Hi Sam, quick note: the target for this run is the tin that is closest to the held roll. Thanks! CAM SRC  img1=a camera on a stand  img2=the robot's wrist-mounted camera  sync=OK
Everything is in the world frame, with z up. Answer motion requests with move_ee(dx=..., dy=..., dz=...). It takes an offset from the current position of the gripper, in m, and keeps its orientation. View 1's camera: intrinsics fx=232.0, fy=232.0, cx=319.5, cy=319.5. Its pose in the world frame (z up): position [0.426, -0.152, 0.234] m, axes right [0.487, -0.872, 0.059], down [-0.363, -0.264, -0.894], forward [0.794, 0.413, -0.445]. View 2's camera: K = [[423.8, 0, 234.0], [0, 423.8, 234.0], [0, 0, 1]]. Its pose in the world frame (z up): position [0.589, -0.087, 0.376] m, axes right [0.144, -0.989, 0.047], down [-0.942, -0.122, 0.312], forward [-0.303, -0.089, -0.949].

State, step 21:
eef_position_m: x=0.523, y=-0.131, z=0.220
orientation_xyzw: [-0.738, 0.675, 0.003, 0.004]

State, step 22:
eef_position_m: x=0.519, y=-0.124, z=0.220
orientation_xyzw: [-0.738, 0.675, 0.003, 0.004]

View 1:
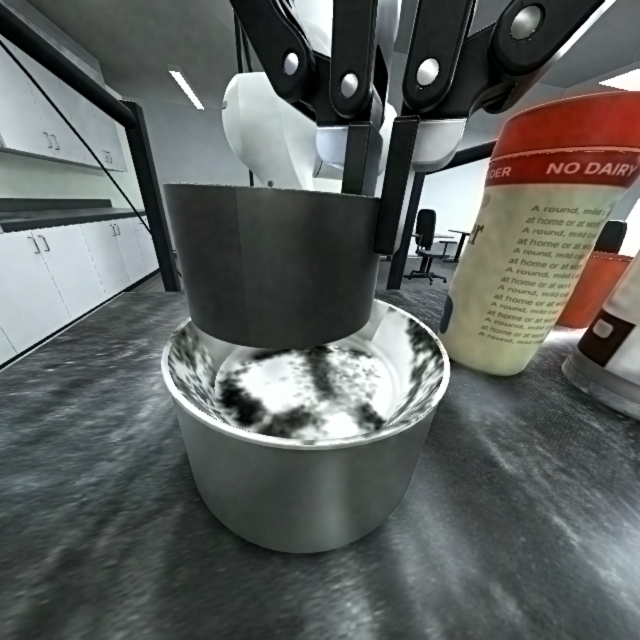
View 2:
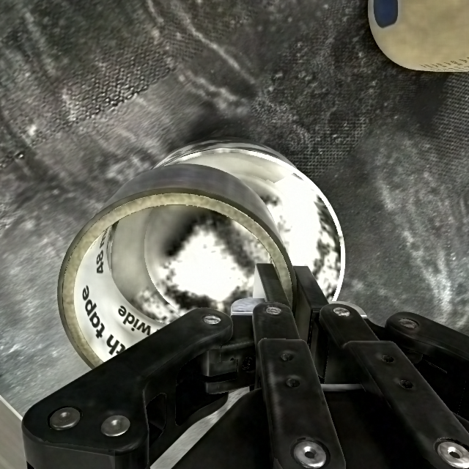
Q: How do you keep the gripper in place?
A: move_ee(dx=0.000, dy=0.000, dz=0.000)

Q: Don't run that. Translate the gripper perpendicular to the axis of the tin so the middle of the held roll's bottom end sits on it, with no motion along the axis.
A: move_ee(dx=-0.007, dy=-0.020, dz=0.000)

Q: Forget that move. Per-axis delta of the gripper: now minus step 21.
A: x=-0.004, y=0.007, z=0.000
